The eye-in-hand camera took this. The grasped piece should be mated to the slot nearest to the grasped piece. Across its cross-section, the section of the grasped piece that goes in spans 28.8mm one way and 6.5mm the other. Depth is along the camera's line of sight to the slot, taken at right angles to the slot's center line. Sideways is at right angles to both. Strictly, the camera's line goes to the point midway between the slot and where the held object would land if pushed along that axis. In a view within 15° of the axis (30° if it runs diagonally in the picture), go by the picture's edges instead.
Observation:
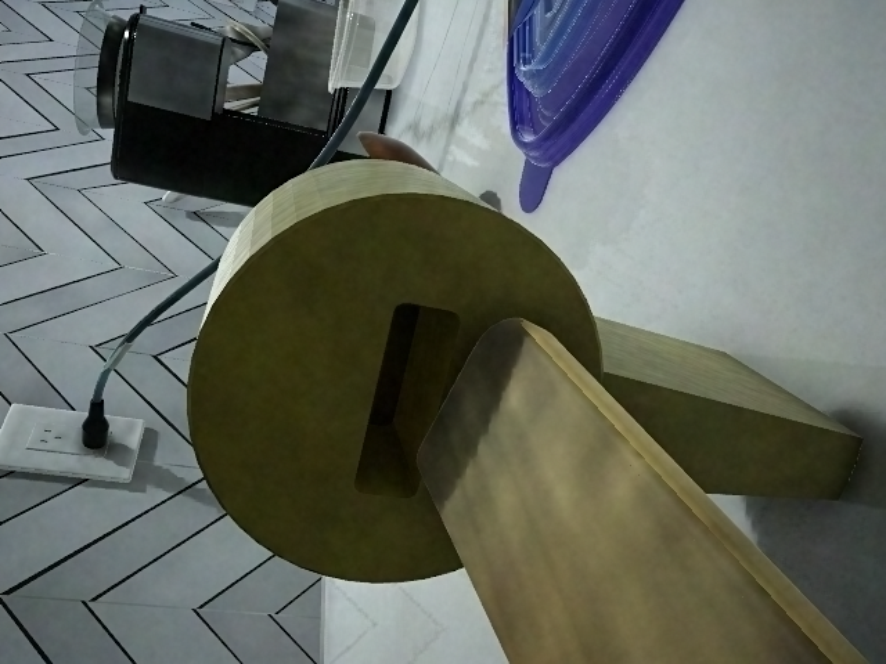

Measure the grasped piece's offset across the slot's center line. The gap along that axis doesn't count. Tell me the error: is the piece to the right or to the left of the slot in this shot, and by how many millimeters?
To the right, 11 millimeters

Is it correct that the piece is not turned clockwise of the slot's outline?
No

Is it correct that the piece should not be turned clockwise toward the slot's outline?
Yes

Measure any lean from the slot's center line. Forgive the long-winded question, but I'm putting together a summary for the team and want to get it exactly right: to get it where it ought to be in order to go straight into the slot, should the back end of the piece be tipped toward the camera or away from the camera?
Toward

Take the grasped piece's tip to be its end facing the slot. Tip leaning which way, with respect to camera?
Toward the camera.
